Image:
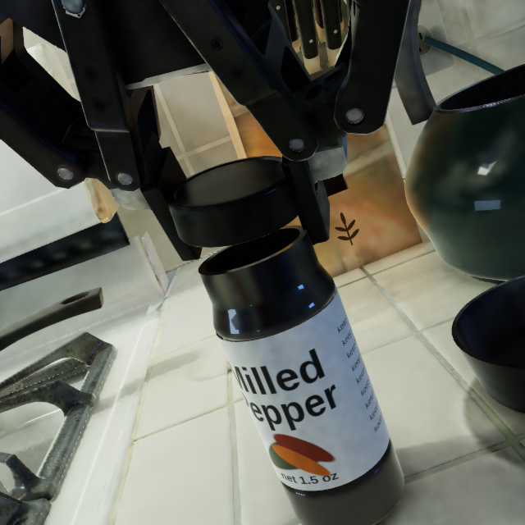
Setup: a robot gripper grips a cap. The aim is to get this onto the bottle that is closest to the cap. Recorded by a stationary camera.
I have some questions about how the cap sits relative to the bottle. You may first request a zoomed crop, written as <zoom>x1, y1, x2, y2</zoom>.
<zoom>120, 140, 330, 350</zoom>
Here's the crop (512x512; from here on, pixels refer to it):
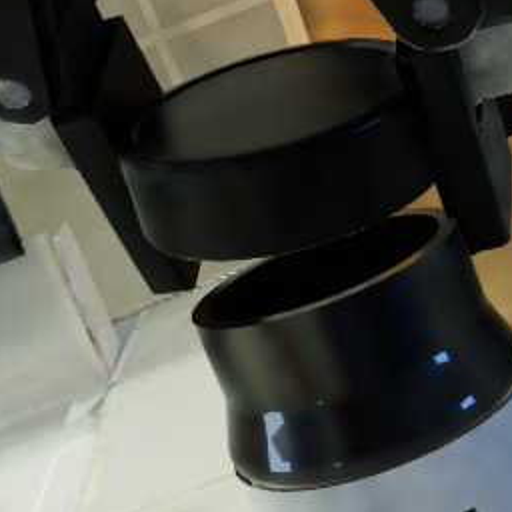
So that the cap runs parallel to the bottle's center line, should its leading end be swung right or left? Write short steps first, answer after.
Leading end at (295, 187)
10 mm back along its center line: (277, 121)
If it were straight, that would be at (269, 121)
The difference has a component of 6.9 px right
At about 7.23 px/mm, that's 6.9 / 7.23 = 1.0 mm
Its tail end leans asin(1.0 / 10) = 6° that way, so its leading end points left
Final answer: right
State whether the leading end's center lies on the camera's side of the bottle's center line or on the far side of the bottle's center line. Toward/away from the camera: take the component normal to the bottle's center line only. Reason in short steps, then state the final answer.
Leading end at (295, 187), bottle at (322, 265)
Gap along the axis ≈ 10.7 mm
Pushed straight on, it lands at (322, 255)
Its miss has a component of 8.7 px away from the camera
Scale that way ≈ 1.69 px/mm
Offset = 8.7 / 1.69 = 5.1 mm
Final answer: far side
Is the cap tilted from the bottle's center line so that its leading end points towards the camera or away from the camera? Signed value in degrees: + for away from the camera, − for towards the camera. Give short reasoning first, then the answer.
If it were straight, the cap would be seen about 79° from end-on
It's seen about 69° from end-on
Its tail end leans 79 - 69 = 10° towards the camera, so its leading end points away from the camera
Final answer: 10
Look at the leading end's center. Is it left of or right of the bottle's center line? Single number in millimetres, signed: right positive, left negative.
0.5
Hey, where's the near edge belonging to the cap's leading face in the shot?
(316, 247)
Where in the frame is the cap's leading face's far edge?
(278, 137)
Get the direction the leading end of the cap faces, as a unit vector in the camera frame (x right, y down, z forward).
[0.24, 0.87, 0.44]
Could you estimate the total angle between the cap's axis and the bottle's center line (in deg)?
12°
